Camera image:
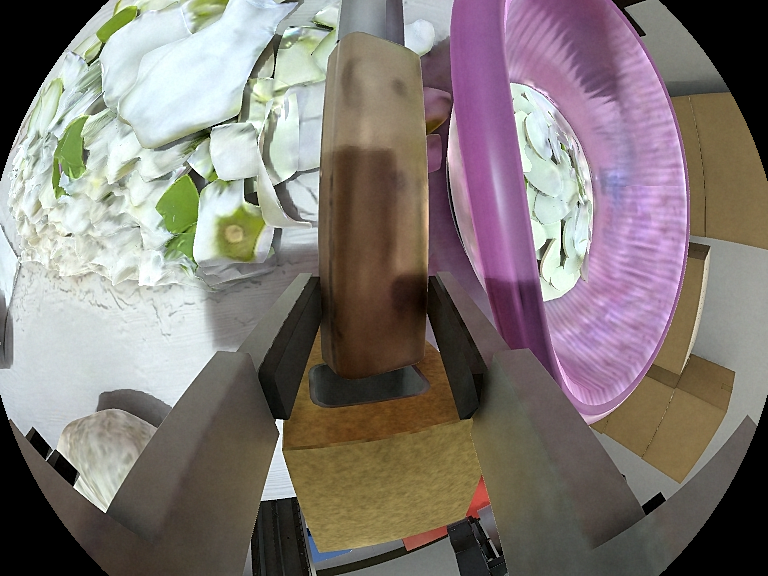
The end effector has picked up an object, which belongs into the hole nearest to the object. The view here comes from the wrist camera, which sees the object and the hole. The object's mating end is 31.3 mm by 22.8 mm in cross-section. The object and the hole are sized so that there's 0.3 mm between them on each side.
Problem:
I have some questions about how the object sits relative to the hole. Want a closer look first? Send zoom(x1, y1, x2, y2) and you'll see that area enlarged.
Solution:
zoom(90, 50, 560, 520)
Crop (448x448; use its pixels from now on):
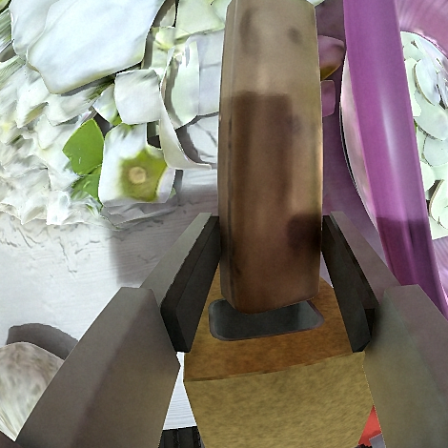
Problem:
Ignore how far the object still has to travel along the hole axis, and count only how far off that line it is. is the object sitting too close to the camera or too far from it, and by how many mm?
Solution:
too far from the camera, 9.4 mm
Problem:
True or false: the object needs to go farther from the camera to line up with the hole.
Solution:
False
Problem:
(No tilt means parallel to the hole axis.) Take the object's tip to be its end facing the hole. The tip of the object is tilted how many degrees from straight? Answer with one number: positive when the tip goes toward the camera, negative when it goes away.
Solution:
+3°
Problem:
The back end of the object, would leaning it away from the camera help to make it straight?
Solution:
No
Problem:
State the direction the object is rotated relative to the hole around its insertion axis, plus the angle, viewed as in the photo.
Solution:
counterclockwise, 15°
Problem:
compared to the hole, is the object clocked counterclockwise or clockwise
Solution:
counterclockwise
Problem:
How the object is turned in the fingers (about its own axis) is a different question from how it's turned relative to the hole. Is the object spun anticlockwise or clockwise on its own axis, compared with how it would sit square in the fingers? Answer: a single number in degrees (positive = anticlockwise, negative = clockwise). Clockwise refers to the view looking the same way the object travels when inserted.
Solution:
+30
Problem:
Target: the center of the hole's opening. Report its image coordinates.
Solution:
(263, 313)
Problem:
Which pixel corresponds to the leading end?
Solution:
(269, 296)
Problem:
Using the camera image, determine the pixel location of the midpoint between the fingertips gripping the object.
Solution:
(271, 231)
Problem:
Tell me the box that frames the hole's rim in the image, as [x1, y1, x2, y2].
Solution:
[212, 291, 325, 340]
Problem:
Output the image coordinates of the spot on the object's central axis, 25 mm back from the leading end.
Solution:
(268, 225)
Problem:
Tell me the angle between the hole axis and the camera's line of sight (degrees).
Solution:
59 degrees
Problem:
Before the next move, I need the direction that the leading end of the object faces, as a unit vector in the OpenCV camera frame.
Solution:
[0.00, 0.99, 0.16]
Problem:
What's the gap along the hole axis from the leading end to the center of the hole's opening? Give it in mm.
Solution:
1.2 mm
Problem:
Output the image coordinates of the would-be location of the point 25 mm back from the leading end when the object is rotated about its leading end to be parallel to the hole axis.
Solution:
(269, 226)
